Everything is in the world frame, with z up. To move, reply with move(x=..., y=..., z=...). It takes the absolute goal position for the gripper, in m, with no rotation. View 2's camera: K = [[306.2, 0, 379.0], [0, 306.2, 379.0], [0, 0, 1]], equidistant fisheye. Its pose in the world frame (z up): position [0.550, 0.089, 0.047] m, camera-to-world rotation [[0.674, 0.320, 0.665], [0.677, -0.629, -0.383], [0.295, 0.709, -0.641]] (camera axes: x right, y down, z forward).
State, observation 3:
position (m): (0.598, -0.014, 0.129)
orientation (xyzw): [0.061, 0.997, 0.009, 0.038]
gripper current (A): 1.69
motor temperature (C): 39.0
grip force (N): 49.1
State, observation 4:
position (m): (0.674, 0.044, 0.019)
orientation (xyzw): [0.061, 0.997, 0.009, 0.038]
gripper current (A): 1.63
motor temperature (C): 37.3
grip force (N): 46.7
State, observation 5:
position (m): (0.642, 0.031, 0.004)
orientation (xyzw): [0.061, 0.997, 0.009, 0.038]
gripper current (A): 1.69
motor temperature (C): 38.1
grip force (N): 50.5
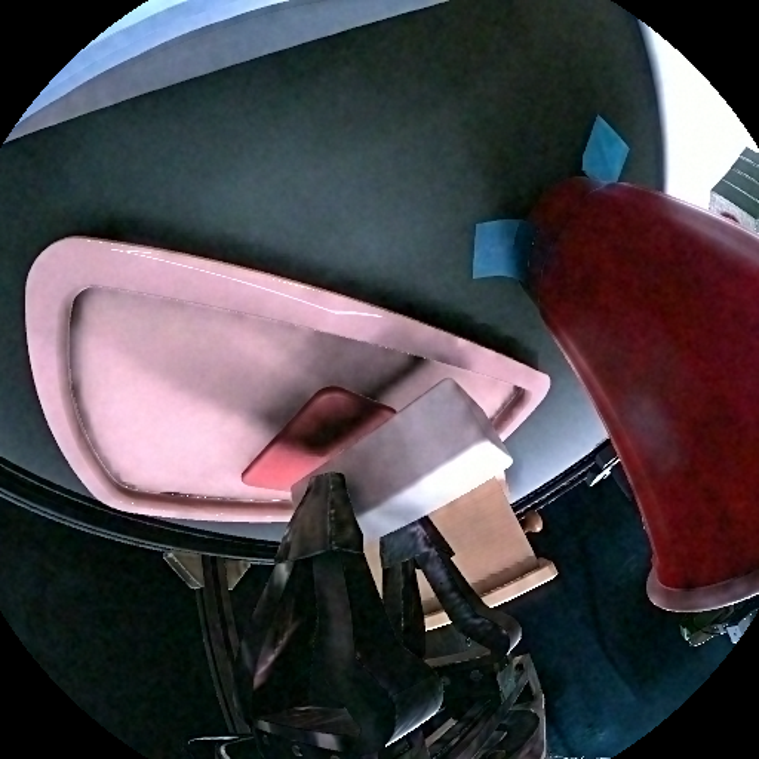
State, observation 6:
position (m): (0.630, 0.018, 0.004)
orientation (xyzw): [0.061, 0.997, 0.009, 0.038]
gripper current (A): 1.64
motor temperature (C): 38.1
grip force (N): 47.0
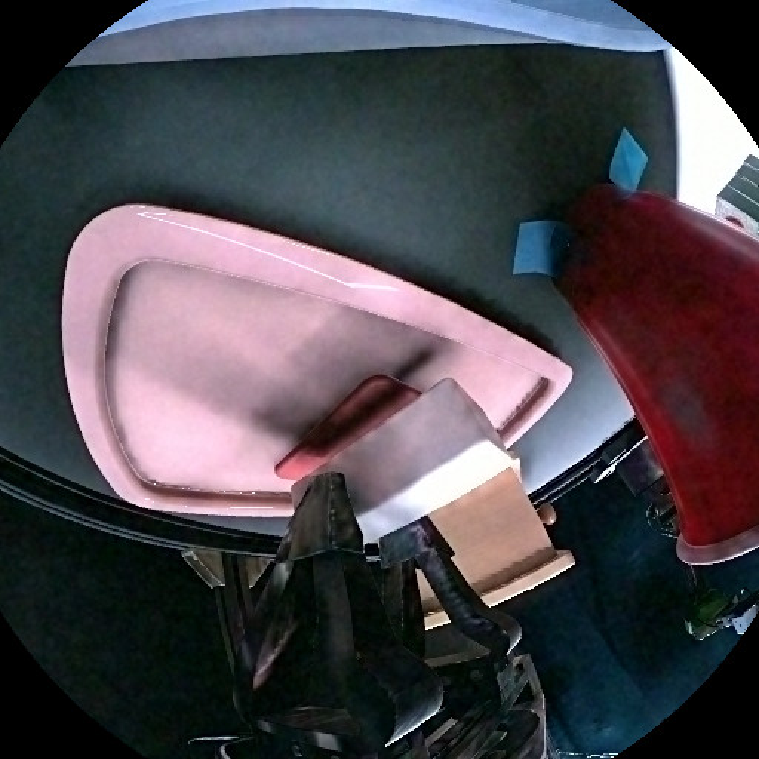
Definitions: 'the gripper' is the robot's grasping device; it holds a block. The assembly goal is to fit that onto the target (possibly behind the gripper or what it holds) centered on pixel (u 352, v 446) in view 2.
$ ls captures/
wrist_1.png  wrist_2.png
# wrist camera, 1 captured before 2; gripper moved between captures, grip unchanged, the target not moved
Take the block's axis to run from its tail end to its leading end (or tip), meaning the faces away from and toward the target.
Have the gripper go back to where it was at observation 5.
move(x=0.642, y=0.031, z=0.004)
